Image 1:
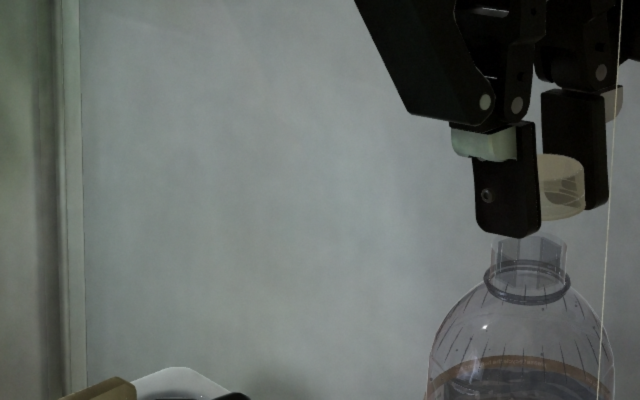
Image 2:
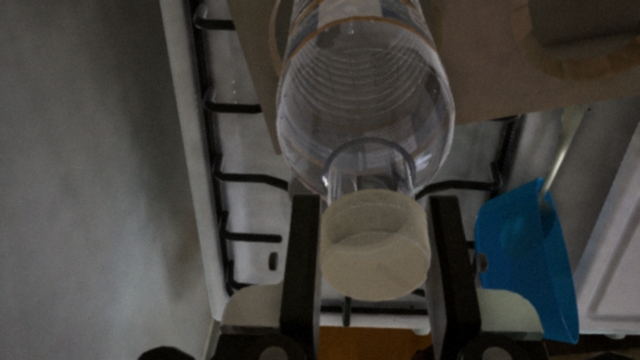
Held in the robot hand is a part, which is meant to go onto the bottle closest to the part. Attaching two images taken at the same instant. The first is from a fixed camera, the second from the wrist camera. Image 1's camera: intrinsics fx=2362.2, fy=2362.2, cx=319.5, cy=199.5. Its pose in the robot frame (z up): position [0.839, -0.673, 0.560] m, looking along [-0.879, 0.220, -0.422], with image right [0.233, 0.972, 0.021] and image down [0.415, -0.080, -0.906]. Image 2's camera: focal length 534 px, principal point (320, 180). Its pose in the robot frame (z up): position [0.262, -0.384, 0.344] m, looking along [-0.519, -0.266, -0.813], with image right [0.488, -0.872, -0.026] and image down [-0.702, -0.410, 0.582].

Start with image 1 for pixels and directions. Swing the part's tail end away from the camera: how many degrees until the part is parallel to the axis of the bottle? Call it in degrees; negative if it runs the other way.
-4
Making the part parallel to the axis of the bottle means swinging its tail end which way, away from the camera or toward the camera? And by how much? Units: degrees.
toward, 4°
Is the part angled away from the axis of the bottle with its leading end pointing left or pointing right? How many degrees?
right, 4°
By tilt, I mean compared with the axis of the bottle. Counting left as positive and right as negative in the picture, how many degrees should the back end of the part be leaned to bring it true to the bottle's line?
-4°
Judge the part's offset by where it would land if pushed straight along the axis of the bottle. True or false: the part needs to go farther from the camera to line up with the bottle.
True
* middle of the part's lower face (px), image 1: (542, 205)
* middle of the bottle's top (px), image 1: (529, 249)
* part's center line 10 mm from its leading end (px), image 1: (542, 176)
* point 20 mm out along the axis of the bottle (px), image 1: (532, 193)
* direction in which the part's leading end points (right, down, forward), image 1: [0.04, 0.94, 0.35]
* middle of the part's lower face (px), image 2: (373, 228)
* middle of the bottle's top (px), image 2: (370, 200)
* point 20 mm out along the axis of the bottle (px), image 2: (374, 248)
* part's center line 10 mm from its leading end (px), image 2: (375, 258)
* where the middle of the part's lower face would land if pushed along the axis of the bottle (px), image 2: (370, 188)
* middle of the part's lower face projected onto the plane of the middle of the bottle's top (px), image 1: (539, 253)
